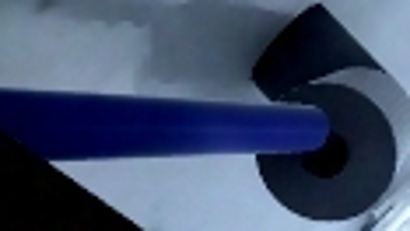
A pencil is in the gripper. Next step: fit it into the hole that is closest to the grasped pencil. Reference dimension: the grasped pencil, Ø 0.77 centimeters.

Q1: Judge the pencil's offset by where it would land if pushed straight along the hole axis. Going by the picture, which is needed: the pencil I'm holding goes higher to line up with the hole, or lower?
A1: lower
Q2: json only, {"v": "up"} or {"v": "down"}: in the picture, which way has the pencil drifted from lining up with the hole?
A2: {"v": "up"}
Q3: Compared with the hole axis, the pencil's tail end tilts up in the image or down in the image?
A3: Up
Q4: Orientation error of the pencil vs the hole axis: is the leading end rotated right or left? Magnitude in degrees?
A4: Right, 17.3 degrees
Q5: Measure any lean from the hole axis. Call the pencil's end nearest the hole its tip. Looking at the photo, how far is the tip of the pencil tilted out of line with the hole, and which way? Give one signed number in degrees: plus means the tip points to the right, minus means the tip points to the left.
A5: 17.3°
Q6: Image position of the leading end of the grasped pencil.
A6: [314, 128]
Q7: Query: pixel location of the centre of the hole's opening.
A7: [323, 153]
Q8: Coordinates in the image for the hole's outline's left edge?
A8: [299, 152]
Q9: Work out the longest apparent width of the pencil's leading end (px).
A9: 41 px
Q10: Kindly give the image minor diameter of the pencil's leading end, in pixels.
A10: 36 px
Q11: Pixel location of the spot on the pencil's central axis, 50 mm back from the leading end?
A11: [103, 126]
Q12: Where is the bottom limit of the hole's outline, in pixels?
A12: [322, 177]
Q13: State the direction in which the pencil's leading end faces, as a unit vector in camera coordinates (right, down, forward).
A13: [0.62, -0.03, 0.79]
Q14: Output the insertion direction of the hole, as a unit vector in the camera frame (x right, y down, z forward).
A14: [0.36, -0.17, 0.92]
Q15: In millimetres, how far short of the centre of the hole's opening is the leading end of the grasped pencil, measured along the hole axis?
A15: Unclear when looking along the axis: roughly 0 to 12 mm. A look from the side would settle it.
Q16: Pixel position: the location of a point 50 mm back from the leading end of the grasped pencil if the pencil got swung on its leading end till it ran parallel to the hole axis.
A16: [218, 193]
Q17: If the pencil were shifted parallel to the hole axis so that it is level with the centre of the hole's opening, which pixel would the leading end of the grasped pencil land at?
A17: [320, 124]
